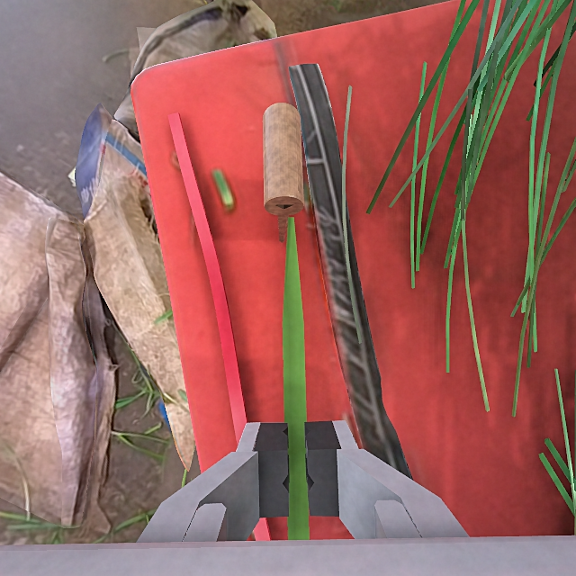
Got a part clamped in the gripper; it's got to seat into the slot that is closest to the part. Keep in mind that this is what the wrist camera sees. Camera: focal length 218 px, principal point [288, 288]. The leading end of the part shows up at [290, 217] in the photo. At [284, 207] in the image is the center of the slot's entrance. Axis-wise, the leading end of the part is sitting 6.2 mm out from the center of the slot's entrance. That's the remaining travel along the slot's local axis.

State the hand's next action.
Swing the part's rear end 5 degrees to the near side, pivoting on its leading end. Shift the part 2.4 mm left and 4.0 mm to the far side. Then guide it straight in.
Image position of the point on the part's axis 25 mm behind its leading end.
[292, 287]
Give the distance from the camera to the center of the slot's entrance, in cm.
8.9 cm
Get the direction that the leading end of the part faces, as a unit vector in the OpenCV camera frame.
[-0.03, -1.00, 0.04]
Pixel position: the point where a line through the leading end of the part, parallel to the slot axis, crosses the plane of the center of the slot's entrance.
[290, 201]
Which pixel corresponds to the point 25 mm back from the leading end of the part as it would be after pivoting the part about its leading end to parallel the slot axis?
[293, 286]
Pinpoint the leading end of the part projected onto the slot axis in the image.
[284, 222]
